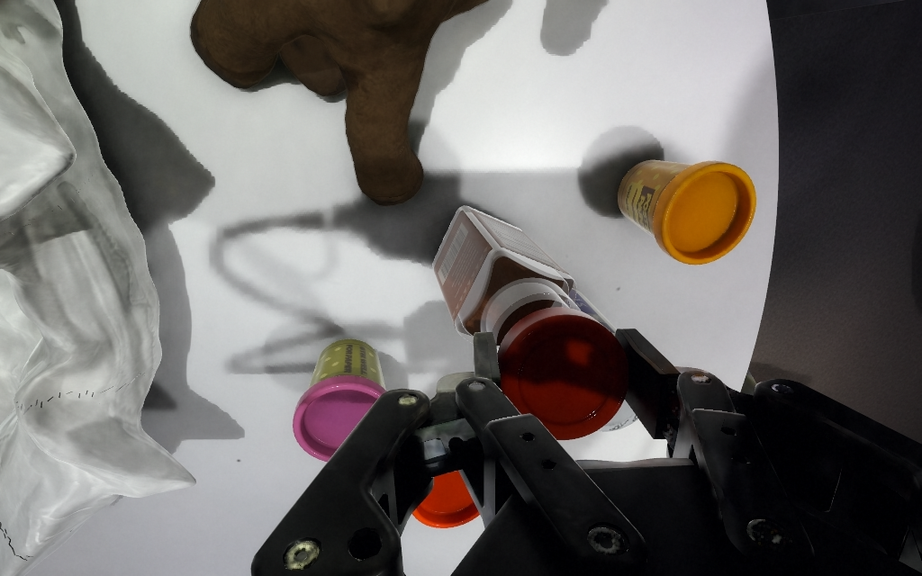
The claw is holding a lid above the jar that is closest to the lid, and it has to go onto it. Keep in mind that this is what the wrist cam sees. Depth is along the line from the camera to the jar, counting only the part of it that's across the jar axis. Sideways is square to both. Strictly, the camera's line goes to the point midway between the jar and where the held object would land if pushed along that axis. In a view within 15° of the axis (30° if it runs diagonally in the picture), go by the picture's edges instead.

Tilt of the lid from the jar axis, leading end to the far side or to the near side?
far side

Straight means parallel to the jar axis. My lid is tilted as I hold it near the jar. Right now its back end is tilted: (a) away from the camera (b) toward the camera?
b

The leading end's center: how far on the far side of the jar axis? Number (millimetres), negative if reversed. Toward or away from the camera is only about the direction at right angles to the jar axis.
+6.6

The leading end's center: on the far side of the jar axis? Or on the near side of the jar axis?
far side

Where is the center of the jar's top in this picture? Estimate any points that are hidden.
(538, 339)

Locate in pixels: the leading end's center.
(556, 366)

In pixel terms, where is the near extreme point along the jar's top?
(514, 303)

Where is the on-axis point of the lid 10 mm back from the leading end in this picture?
(562, 376)

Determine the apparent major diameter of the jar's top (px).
101 px

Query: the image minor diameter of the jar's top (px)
82 px

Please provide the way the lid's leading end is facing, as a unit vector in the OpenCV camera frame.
[-0.01, -0.14, 0.99]

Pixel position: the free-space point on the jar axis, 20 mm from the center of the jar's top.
(558, 369)

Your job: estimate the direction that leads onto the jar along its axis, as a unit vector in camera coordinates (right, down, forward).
[-0.19, -0.40, 0.90]

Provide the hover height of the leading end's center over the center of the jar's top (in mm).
10.4 mm

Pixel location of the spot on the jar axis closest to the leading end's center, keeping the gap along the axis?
(548, 354)

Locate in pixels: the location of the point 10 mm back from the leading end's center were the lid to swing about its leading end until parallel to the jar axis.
(567, 383)

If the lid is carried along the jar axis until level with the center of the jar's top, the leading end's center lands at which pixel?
(545, 351)

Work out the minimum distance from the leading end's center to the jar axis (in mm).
6.6 mm
